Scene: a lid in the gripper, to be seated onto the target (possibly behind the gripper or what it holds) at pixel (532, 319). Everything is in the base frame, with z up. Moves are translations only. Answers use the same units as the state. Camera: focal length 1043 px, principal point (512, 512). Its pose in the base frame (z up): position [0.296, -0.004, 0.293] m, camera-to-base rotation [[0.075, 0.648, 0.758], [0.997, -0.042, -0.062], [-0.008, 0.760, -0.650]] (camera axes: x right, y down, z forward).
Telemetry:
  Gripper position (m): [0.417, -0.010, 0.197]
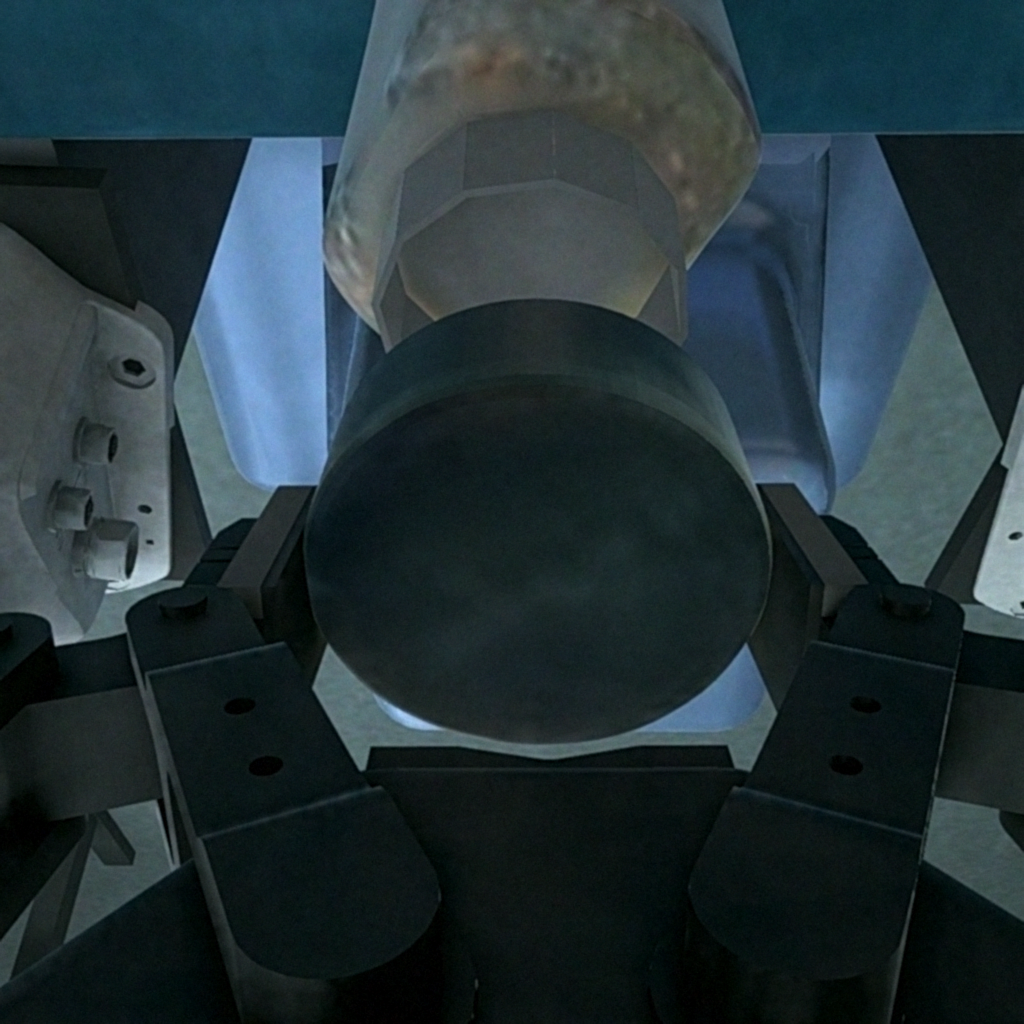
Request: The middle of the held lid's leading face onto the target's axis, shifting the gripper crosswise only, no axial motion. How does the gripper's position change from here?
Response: [-0.001, 0.000, 0.000]

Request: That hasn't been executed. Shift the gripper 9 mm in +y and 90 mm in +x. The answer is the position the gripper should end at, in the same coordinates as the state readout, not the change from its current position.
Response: [0.507, -0.001, 0.197]
